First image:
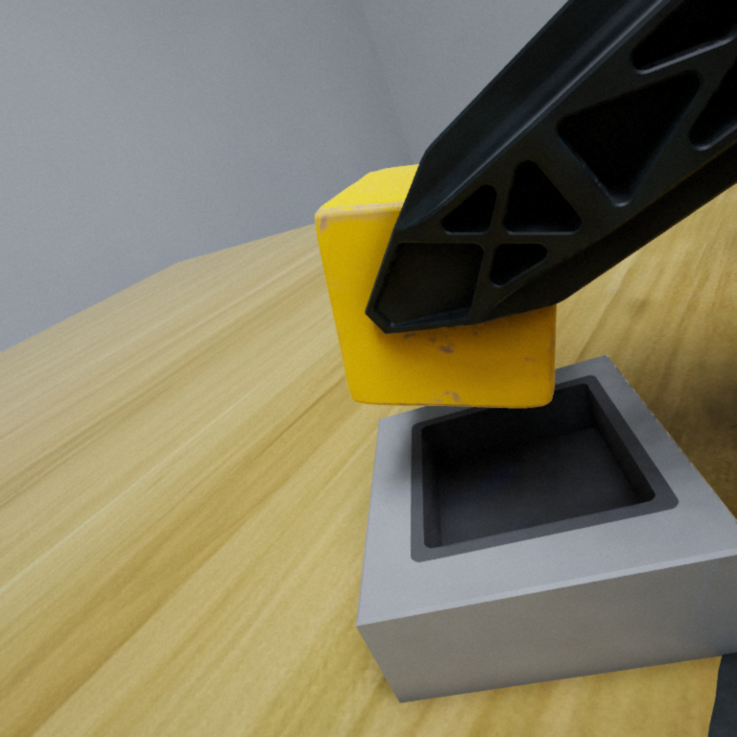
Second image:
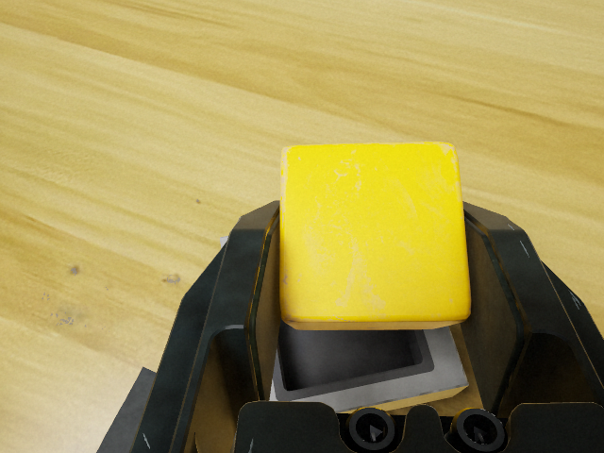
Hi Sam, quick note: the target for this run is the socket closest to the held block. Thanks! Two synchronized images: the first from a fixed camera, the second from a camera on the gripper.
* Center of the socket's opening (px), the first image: [514, 455]
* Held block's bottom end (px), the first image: [457, 359]
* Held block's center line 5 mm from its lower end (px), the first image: [455, 340]
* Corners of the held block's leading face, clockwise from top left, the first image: [391, 324], [548, 320], [554, 412], [348, 407]
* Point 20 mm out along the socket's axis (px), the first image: [492, 383]
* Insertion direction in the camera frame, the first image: [0.36, 0.84, 0.40]
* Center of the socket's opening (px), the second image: [338, 309]
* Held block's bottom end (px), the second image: [361, 260]
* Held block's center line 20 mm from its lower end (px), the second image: [365, 246]
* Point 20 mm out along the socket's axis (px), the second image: [339, 289]
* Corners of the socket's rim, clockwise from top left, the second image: [262, 262], [385, 238], [424, 363], [284, 392]
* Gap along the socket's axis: 23.9 mm
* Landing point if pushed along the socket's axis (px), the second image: [357, 288]
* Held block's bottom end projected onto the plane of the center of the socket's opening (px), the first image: [485, 442]
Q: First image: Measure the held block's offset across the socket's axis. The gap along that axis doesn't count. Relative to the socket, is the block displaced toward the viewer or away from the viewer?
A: Away from the viewer
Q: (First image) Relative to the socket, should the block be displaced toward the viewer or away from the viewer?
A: Toward the viewer
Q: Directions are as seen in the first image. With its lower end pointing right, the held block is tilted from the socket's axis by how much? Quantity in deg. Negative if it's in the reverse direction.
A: -13
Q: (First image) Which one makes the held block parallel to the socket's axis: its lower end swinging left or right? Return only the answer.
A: Right
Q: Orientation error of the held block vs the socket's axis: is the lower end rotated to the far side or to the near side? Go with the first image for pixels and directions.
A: Far side
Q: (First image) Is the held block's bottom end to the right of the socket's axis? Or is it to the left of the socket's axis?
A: Left
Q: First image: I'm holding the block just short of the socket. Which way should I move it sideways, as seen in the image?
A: Right.
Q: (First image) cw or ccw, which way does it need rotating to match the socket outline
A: ccw
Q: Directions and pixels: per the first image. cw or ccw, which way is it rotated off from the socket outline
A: cw
